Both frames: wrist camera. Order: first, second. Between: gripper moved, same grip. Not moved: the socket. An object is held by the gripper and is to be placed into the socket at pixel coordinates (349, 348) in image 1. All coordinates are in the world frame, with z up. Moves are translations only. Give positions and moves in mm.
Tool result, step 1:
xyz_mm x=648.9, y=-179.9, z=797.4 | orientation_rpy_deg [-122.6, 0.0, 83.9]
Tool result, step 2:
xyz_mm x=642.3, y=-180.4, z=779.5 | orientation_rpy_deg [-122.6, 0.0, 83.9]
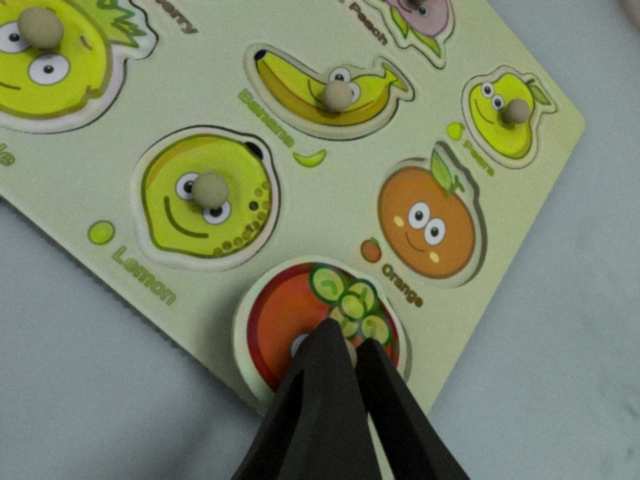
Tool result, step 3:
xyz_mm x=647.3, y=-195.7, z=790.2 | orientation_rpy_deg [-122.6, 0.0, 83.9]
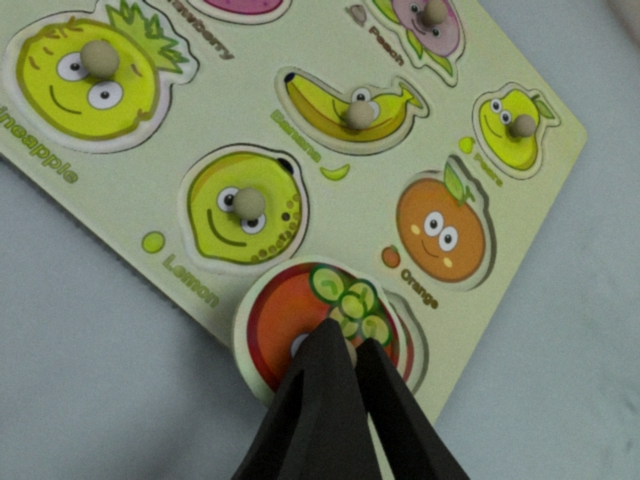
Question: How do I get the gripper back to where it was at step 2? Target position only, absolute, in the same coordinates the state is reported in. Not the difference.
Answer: x=642.3, y=-180.4, z=779.5
